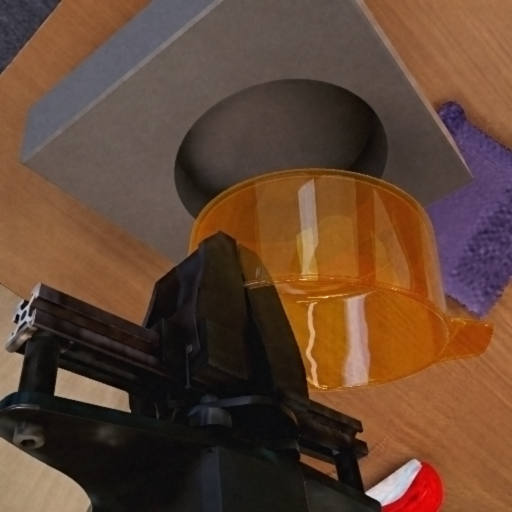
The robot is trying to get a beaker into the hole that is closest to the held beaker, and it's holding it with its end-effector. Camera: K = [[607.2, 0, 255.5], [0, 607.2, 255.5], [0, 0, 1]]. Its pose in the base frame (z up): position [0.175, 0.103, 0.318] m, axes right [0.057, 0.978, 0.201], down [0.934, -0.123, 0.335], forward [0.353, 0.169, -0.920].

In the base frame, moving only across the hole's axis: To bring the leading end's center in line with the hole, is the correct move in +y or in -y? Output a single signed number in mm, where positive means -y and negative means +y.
3.0
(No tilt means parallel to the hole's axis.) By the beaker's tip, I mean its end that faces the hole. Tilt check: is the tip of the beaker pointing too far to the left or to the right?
right
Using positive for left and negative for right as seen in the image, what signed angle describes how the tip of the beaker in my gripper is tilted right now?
-11.1°
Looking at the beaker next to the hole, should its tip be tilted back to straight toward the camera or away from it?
Its tip should be tilted back away from the camera.
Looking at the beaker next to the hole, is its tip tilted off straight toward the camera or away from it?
Its tip is tilted off toward the camera.
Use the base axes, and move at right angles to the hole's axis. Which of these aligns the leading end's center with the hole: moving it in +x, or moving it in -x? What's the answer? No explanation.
+x
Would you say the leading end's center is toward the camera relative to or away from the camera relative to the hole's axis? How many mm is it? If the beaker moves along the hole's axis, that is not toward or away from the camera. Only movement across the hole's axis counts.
Toward, 3.4 mm
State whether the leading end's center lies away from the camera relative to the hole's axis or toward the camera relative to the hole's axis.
Toward
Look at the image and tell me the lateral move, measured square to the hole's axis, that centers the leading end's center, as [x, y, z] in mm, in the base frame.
[3.7, -3.0, -2.3]
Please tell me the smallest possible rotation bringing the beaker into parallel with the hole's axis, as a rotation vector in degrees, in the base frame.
[-8, -9, 4]
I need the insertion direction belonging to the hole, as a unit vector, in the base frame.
[-0.49, 0.07, -0.87]
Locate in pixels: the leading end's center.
(310, 240)
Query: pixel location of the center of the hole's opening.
(282, 171)
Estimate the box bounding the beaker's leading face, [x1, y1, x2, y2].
[194, 165, 429, 295]
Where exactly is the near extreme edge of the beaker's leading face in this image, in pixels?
(290, 166)
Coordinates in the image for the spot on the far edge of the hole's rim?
(298, 239)
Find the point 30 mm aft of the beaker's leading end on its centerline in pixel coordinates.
(311, 320)
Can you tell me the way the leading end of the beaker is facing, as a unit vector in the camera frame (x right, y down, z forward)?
[0.04, -0.85, 0.52]
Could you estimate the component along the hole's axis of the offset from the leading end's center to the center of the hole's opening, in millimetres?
40.1 mm
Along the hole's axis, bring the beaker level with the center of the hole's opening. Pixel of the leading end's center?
(290, 162)
